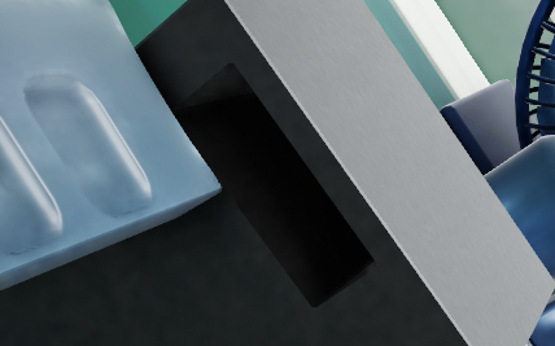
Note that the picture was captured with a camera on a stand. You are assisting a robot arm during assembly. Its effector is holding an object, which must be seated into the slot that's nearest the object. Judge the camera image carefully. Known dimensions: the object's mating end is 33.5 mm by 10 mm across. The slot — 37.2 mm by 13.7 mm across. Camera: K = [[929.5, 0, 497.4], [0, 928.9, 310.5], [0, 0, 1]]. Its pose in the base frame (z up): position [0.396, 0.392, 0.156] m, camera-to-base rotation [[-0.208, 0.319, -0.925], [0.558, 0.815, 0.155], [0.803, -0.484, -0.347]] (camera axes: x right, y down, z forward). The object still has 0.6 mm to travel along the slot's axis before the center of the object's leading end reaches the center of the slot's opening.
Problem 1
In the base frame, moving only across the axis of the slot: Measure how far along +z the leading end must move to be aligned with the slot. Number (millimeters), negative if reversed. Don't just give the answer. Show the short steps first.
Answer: Move toward the bottom of the picture ≈ 17.5 mm, along [0.00, 0.95, -0.30]
Move to the far side ≈ -16.1 mm, along [0.00, -0.30, -0.95]
z: 17.5 × -0.3 + -16.1 × -0.95 = 10.0 mm
Answer: 10.0
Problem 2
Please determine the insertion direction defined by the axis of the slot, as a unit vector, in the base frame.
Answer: [-1.00, 0.00, 0.00]
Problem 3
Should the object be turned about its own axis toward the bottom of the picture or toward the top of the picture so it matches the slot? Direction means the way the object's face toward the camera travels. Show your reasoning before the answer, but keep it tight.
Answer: Across its leading end, its midline runs from (80, 8) to (200, 204)
Matched to the slot, that would run from (72, 14) to (208, 198)
So it's rolled about 6° toward the bottom of the picture
Answer: up
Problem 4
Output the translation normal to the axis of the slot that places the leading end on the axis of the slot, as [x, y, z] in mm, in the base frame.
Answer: [0.0, 21.5, 10.1]
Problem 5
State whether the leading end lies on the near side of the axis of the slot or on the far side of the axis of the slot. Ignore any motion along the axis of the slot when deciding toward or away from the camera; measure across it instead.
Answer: far side
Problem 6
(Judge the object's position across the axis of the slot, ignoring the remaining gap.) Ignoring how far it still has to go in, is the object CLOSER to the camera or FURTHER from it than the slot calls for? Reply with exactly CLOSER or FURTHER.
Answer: FURTHER
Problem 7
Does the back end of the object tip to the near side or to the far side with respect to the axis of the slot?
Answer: near side
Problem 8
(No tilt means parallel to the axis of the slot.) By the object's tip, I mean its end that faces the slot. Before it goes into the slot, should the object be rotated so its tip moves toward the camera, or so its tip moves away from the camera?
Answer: It should be rotated so its tip moves toward the camera.
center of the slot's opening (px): (274, 189)
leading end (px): (141, 108)
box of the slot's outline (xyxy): [169, 60, 378, 309]
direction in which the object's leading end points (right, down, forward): [0.17, -0.30, 0.94]
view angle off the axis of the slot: 28 deg
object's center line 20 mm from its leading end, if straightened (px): (57, 125)
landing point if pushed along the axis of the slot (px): (144, 108)
